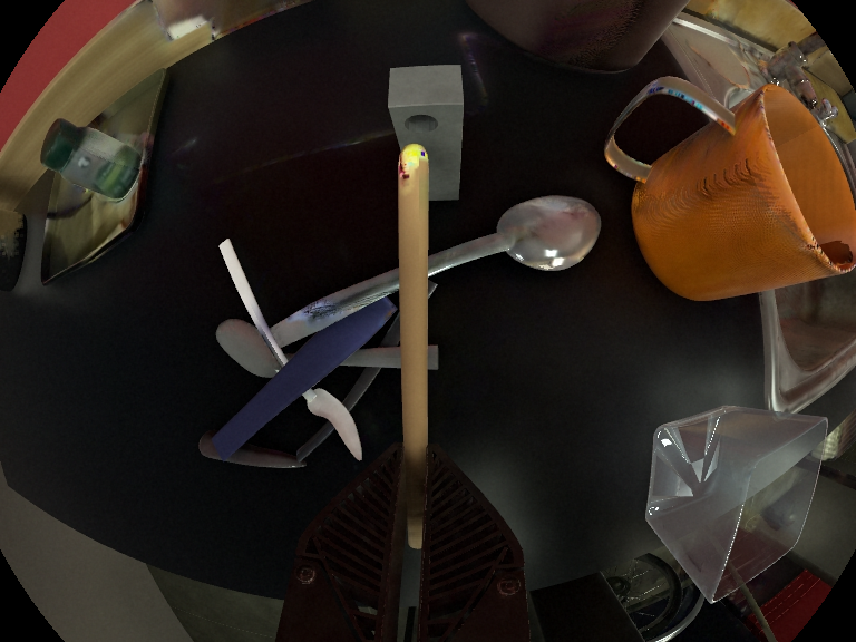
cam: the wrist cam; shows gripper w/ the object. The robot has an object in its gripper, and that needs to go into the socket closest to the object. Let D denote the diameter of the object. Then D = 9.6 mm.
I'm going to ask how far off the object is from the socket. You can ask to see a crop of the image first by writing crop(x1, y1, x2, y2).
crop(340, 50, 550, 260)
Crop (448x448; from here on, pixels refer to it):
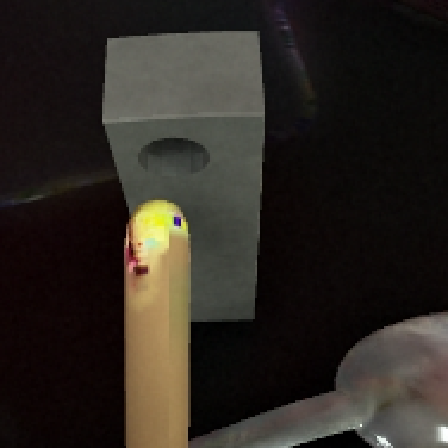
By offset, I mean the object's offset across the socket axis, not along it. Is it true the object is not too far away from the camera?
No
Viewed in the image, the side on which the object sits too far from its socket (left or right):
Left
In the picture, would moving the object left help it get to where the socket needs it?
No
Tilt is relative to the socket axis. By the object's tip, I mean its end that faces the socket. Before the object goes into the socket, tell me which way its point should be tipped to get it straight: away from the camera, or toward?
Away
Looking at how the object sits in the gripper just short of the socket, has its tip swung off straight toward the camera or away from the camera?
Its tip has swung 3° toward the camera.
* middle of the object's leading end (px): [157, 203]
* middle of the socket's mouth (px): [173, 158]
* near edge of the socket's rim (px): [174, 137]
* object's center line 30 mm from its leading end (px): [157, 390]
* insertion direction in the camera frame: [-0.01, -1.00, 0.02]
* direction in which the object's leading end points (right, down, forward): [-0.01, -1.00, -0.04]
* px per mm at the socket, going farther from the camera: 3.7
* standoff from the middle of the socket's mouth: 5 mm
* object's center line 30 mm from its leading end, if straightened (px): [157, 387]
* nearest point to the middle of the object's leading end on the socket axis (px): [173, 187]
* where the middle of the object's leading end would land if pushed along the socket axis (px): [158, 174]
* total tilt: 3 deg
